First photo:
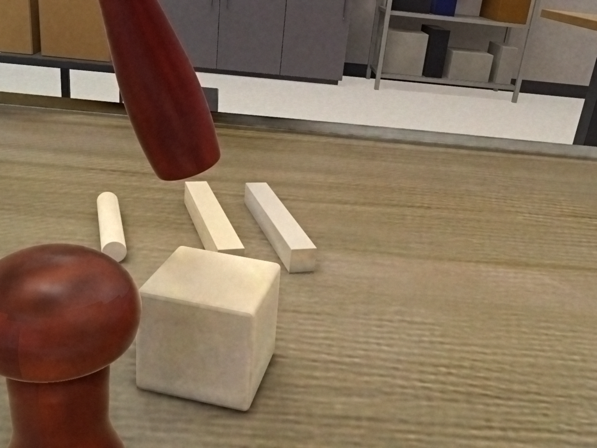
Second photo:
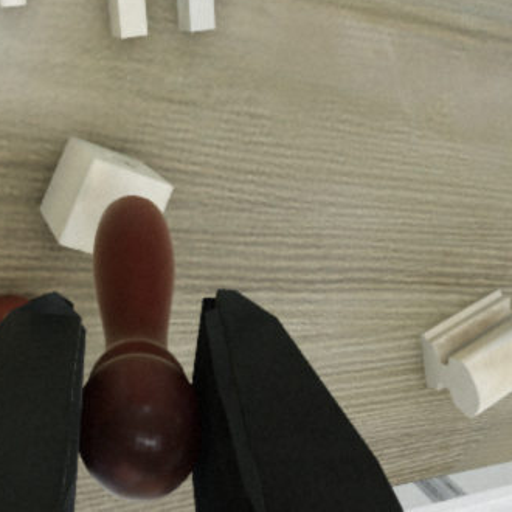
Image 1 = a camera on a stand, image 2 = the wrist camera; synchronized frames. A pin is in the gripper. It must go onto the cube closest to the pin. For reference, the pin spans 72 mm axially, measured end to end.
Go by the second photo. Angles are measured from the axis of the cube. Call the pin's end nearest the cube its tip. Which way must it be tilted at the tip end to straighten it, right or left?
left
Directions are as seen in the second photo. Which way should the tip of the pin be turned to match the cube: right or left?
Left
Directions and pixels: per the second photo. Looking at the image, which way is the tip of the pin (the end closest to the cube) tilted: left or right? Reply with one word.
right
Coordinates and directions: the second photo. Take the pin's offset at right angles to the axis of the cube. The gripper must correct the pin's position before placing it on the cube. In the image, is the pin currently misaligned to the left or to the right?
To the left
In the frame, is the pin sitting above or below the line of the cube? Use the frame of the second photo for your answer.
Above
